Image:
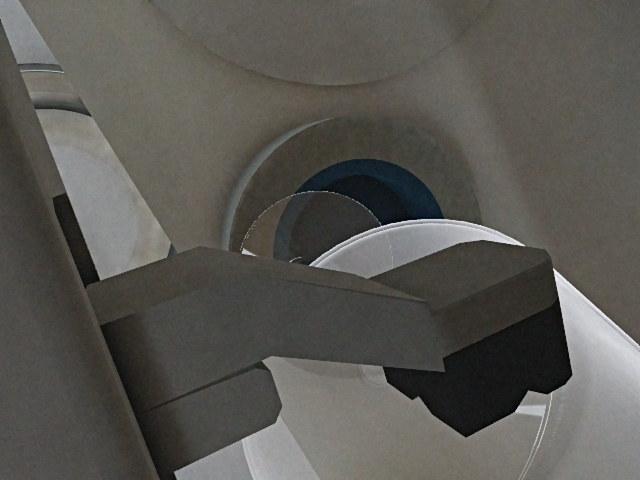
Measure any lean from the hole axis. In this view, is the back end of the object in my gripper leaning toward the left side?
Yes
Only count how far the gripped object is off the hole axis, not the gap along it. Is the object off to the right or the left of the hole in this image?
The left
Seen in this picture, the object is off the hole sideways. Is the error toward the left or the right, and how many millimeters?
Toward the left, 23.9 mm
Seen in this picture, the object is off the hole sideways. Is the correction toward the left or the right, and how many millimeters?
Toward the right, 23.9 mm
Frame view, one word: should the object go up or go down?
up
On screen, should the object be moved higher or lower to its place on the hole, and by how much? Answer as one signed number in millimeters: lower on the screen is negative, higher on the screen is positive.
+6.7 mm
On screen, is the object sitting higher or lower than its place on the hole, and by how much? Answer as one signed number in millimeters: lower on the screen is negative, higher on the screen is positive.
-6.7 mm
